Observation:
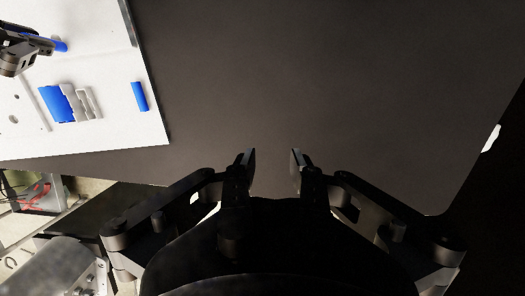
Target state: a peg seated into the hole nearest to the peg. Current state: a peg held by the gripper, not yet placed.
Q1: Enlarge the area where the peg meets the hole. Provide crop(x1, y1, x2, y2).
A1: crop(20, 0, 120, 100)
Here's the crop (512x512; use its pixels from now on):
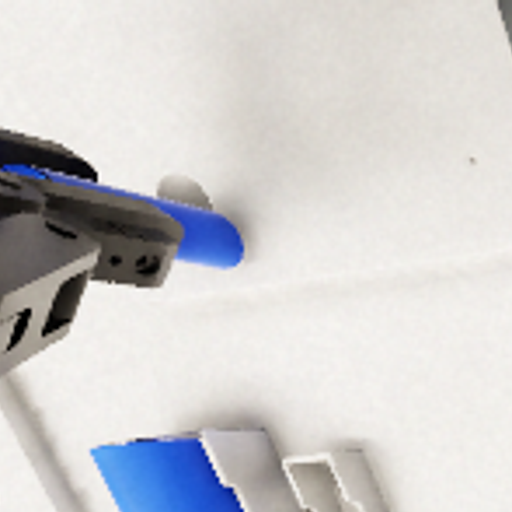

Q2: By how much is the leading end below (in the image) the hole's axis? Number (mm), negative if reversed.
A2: 8.6

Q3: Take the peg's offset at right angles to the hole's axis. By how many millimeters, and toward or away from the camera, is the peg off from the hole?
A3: 10.5 mm toward the camera.

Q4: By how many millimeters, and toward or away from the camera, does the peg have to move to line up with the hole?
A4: 10.5 mm away from the camera.

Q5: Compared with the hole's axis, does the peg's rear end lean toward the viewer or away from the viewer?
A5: toward
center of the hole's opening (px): [184, 204]
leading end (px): [215, 240]
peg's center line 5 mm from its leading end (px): [199, 237]
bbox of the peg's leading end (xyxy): [185, 210, 245, 270]
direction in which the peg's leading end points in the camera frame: [-0.07, -0.32, 0.95]
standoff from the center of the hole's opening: 2.8 mm
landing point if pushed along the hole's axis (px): [225, 242]
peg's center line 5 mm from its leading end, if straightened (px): [197, 237]
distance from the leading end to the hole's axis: 13.6 mm
